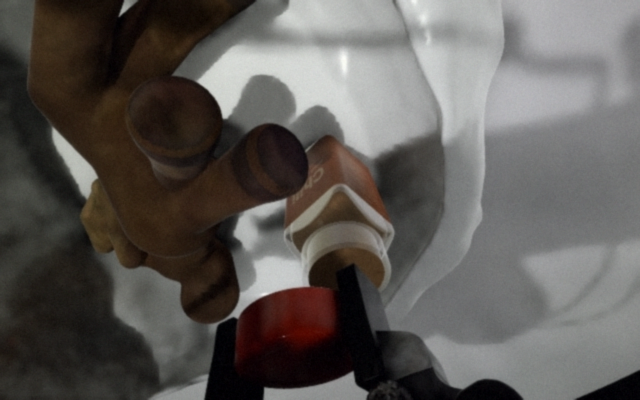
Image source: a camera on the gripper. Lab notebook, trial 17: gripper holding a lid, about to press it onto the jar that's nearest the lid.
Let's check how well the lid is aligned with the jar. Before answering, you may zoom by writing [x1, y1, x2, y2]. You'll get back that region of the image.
[110, 70, 440, 400]
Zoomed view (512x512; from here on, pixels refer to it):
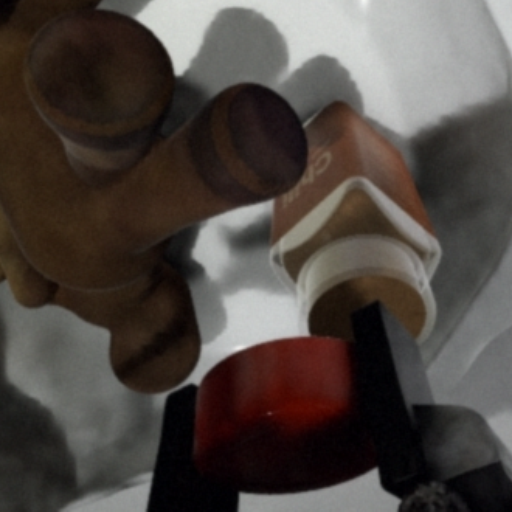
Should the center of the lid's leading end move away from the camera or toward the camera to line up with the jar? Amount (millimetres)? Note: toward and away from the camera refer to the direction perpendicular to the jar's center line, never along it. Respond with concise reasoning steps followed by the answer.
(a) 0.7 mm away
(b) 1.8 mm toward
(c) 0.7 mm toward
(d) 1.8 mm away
Leading end at [294, 389], jar at [367, 322]
Gap along the axis ≈ 21.0 mm
Pushed straight on, it lands at [294, 323]
Its miss has a component of 4.7 px toward the camera
Scale that way ≈ 2.64 px/mm
Offset = 4.7 / 2.64 = 1.8 mm
Answer: d
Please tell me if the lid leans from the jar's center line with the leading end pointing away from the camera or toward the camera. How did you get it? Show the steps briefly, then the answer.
If it were straight, the lid would be seen about 53° from end-on
It's seen about 63° from end-on
Its tail end leans 63 - 53 = 10° away from the camera, so its leading end points toward the camera
Answer: toward
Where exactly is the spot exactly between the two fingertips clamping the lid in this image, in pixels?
[291, 357]
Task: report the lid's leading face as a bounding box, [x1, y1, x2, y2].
[197, 335, 386, 432]
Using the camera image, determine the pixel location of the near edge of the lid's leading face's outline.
[284, 336]
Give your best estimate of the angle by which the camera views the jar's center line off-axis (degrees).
46
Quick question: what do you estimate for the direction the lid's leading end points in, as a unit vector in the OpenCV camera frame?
[-0.12, -0.66, 0.74]
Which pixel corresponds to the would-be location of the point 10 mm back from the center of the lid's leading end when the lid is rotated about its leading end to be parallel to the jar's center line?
[293, 429]
